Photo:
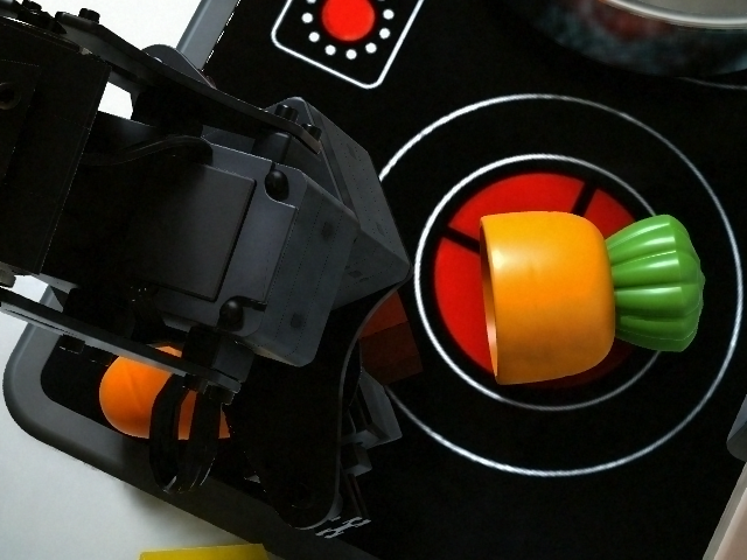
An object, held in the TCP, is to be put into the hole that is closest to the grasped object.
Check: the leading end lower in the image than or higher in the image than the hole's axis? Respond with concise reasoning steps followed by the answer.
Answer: Leading end at (398, 303), hole at (488, 301)
Gap along the axis ≈ 20.0 mm
Pushed straight in, it lands at (489, 294)
Its miss has a component of 6.2 px toward the top of the picture
Scale that way ≈ 4.56 px/mm
Offset = 6.2 / 4.56 = 1.4 mm
=> higher
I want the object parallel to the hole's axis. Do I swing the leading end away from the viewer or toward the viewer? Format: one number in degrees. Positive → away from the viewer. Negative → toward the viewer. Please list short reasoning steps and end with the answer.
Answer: If it were straight, the object would be seen about 89° from end-on
It's seen about 86° from end-on
Its back end leans 89 - 86 = 3° toward the viewer, so its leading end points away from the viewer
=> -3
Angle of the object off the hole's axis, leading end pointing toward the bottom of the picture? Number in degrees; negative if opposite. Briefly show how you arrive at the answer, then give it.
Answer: Leading end at (398, 303)
50 mm back along its center line: (181, 380)
If it were straight, that would be at (170, 327)
The difference has a component of 54.0 px toward the bottom of the picture
At about 4.59 px/mm, that's 54.0 / 4.59 = 11.8 mm
Its back end leans asin(11.8 / 50) = 14° that way, so its leading end points toward the top of the picture
=> -14
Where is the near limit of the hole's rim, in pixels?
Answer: (493, 300)
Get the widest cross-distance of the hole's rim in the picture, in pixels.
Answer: 152
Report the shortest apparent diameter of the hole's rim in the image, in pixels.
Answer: 8
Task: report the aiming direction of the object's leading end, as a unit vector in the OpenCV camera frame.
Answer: [0.94, -0.33, 0.06]
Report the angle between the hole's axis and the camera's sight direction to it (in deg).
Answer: 87
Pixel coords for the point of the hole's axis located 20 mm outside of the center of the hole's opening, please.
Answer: (398, 310)
